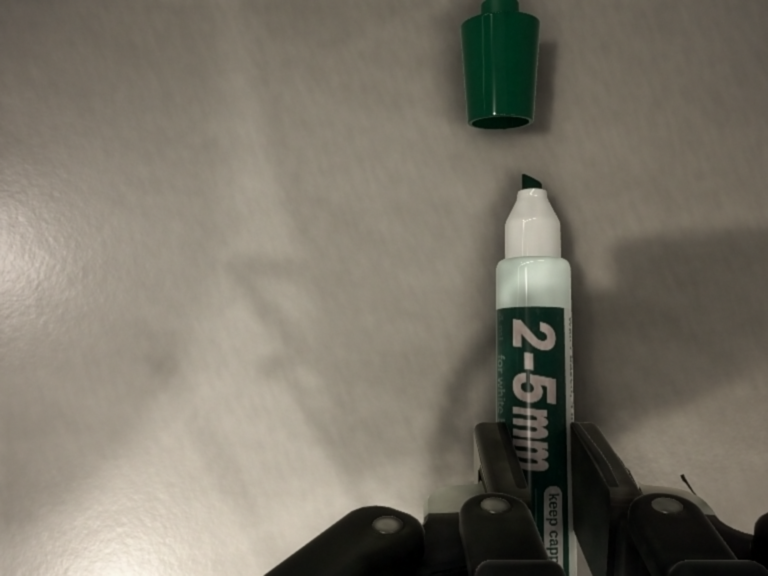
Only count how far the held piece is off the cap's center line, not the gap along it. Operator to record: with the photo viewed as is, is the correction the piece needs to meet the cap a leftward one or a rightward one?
Leftward
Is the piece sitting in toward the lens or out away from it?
out
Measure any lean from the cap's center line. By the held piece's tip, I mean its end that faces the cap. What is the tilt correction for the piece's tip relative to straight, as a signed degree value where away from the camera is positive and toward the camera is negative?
-8°
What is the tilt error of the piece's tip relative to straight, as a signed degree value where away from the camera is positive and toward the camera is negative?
+8°
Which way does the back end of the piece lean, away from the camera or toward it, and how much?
Toward the camera, 8 degrees.
